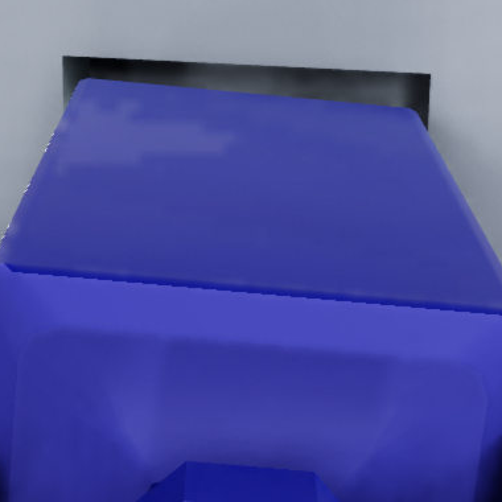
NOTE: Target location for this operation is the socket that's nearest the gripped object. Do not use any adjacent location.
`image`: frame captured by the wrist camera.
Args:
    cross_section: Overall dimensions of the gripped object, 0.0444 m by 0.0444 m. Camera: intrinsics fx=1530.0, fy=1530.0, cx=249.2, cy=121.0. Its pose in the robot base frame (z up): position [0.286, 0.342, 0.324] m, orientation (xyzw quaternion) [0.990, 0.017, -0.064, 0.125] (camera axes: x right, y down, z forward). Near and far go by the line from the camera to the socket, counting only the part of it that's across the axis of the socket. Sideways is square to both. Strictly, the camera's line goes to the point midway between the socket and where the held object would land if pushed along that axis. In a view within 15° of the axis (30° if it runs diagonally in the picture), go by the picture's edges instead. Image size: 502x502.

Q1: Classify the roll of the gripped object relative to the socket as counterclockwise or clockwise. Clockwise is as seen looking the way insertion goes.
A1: Clockwise
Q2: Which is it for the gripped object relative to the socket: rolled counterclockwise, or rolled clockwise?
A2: Clockwise
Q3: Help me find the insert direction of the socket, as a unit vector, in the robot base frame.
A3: [0.00, 0.00, -1.00]
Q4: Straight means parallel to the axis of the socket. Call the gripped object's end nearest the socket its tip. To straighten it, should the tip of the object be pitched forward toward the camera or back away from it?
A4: The tip should be pitched forward toward the camera.
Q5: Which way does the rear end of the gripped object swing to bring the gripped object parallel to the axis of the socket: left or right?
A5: Left
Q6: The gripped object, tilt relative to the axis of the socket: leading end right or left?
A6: Left
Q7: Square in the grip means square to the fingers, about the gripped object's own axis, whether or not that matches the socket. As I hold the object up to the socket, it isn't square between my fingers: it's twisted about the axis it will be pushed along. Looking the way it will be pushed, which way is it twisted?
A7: Clockwise
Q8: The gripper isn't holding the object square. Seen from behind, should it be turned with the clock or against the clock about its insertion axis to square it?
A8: It should be turned against the clock.
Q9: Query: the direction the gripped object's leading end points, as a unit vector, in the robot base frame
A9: [-0.14, -0.03, -0.99]
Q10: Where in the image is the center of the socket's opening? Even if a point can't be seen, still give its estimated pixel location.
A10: [240, 240]
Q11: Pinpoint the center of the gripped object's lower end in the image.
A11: [232, 255]
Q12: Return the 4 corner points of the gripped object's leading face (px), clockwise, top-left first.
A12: [77, 75], [419, 107], [379, 425], [53, 397]
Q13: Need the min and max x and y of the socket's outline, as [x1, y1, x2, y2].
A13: [60, 54, 432, 421]
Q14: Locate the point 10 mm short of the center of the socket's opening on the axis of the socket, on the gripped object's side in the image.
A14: [230, 265]
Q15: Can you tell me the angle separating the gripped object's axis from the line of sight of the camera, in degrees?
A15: 18°
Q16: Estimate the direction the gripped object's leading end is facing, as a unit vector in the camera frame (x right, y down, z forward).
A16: [-0.01, -0.22, 0.98]
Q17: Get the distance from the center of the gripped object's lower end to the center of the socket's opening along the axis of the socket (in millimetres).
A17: 6 mm
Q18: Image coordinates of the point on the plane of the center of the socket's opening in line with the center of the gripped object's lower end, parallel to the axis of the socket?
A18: [239, 240]
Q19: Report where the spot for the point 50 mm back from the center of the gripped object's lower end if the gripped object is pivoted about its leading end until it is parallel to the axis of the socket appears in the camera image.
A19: [162, 418]
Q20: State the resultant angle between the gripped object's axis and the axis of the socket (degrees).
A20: 8°
